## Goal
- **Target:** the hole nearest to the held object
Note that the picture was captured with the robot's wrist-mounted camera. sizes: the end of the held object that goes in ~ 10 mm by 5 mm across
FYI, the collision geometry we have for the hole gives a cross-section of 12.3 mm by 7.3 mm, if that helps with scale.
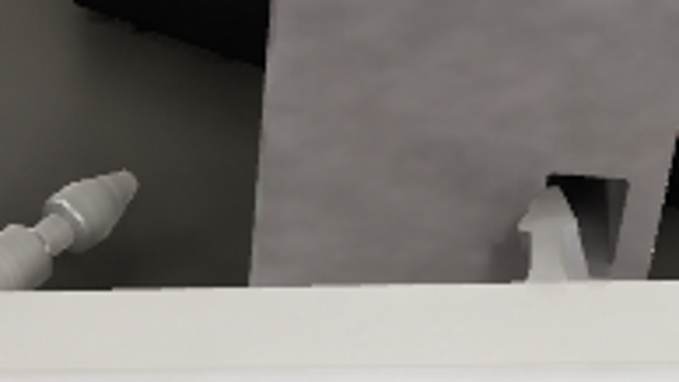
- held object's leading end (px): (555,213)
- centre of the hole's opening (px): (579,226)
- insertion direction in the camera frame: [0.01, -0.66, 0.75]

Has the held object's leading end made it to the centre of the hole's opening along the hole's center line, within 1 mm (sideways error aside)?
yes
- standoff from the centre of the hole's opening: 0.6 mm
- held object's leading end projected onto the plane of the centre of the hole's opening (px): (555,209)
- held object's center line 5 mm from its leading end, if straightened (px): (557,253)
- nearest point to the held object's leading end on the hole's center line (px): (580,231)

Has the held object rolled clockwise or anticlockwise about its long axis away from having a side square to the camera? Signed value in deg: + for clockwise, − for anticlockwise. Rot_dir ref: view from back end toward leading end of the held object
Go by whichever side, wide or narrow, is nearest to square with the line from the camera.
-10

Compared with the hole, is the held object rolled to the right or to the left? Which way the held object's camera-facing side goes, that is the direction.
left

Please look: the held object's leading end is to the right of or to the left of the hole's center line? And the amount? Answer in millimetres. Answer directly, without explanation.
2.1 mm left

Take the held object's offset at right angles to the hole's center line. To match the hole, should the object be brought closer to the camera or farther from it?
Farther

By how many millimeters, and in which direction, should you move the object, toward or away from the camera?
2.2 mm away from the camera
